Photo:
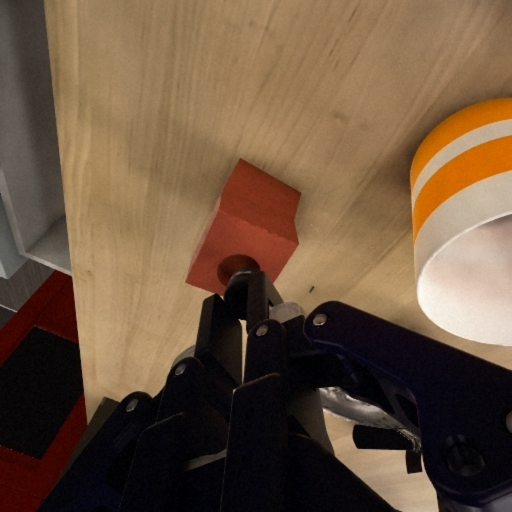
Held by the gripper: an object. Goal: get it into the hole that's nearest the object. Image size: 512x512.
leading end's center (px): (249, 286)
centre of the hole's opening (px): (238, 272)
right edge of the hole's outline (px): (261, 273)
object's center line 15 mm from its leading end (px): (245, 300)
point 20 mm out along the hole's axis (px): (237, 297)
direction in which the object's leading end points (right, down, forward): [0.09, -0.32, 0.94]
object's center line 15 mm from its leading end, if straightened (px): (248, 307)
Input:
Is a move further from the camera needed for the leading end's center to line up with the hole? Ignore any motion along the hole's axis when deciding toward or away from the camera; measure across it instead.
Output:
yes
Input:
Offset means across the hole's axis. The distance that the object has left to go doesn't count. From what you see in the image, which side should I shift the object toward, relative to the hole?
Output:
The left
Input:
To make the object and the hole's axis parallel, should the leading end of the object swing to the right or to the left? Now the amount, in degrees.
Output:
left, 6°
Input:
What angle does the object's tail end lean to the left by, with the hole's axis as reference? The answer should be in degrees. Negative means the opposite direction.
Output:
+6
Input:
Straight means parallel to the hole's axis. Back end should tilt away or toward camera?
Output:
away
